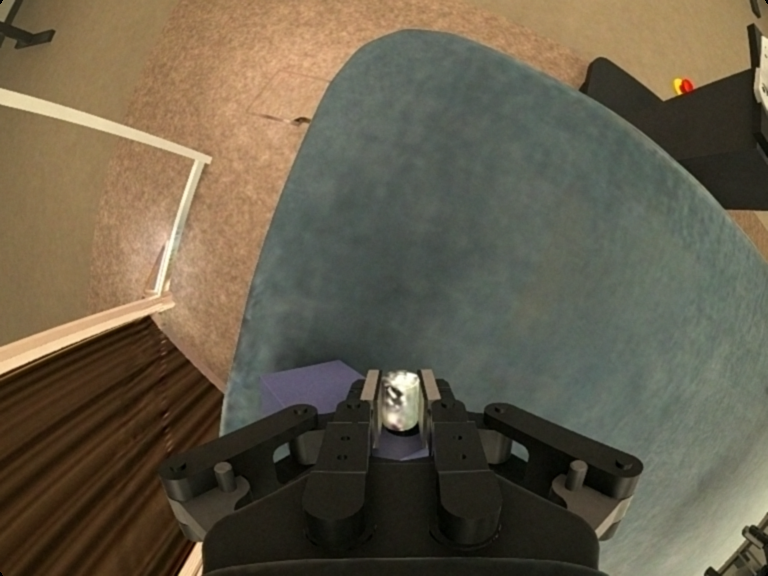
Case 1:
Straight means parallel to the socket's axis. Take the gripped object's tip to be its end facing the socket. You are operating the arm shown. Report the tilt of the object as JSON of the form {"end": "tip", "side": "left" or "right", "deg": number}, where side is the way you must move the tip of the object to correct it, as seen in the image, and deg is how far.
{"end": "tip", "side": "left", "deg": 4}
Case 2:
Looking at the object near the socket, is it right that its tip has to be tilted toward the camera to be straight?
Yes
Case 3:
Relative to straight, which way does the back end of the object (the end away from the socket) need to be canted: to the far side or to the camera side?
Far side
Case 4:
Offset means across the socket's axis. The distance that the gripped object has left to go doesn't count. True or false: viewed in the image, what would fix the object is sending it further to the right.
True
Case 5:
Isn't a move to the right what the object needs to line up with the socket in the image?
Yes
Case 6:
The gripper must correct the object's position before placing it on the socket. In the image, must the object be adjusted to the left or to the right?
To the right
